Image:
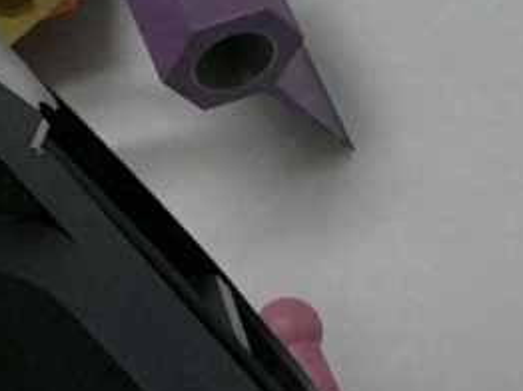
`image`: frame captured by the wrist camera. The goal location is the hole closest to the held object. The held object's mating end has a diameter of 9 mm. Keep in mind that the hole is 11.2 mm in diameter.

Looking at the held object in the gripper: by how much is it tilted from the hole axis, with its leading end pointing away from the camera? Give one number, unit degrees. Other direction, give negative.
-1

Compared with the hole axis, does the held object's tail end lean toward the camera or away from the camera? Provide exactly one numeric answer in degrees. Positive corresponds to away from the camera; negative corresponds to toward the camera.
+1

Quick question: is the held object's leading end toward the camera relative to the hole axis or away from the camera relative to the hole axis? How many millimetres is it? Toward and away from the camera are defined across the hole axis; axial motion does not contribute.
away, 4.6 mm

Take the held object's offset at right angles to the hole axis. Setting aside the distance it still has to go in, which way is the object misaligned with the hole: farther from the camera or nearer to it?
Farther
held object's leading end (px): [275, 303]
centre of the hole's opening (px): [234, 61]
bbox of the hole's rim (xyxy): [194, 32, 273, 89]
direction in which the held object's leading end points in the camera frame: [-0.37, -0.84, 0.39]
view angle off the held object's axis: 63°
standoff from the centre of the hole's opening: 33.3 mm
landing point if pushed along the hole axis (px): [188, 104]
